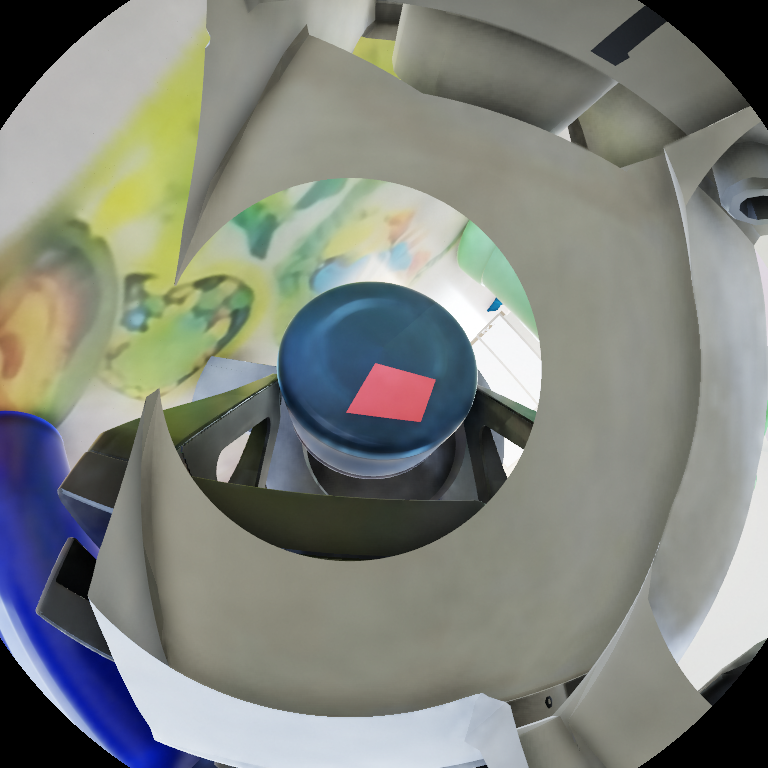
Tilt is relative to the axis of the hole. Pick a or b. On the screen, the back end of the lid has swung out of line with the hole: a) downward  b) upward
b
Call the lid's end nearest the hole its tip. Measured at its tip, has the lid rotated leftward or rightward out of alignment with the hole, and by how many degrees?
Leftward, 2.7°
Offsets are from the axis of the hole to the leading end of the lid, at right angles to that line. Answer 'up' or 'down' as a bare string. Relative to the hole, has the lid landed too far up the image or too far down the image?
up
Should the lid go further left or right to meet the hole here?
right
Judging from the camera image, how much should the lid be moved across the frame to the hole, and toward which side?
7.7 mm toward the right
